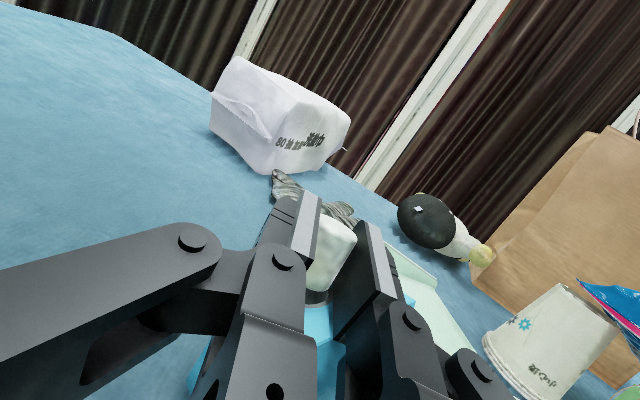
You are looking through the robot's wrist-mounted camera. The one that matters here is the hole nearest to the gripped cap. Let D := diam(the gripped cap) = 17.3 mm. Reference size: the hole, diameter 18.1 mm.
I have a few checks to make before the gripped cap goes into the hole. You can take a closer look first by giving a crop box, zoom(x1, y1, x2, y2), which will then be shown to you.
zoom(200, 190, 360, 350)
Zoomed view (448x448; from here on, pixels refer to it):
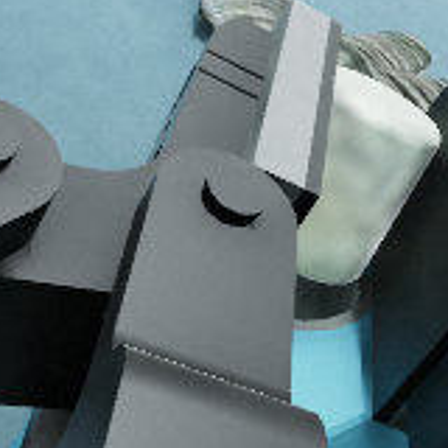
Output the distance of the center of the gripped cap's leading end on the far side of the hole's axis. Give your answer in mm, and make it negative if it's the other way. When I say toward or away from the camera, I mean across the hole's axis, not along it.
-1
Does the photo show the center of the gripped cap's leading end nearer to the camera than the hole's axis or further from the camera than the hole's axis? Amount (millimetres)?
nearer, 1 mm
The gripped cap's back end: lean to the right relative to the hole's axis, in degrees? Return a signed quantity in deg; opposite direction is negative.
18
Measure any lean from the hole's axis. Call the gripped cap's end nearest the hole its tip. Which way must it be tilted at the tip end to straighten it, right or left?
right
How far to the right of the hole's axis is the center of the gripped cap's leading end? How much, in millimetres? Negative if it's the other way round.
0
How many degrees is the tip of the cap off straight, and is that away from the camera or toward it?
2°, toward the camera
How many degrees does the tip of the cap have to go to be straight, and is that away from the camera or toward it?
2°, away from the camera
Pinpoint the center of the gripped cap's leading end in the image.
(298, 242)
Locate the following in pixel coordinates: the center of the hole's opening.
(290, 278)
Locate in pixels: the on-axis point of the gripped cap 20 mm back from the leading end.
(376, 110)
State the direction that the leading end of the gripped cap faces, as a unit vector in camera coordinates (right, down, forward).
[-0.48, 0.85, 0.19]
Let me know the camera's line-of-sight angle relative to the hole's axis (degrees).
60°
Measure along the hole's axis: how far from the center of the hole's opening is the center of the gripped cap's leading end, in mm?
6 mm
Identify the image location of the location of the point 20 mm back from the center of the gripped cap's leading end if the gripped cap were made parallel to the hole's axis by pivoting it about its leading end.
(327, 95)
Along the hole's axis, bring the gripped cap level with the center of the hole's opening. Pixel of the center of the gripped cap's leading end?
(291, 280)
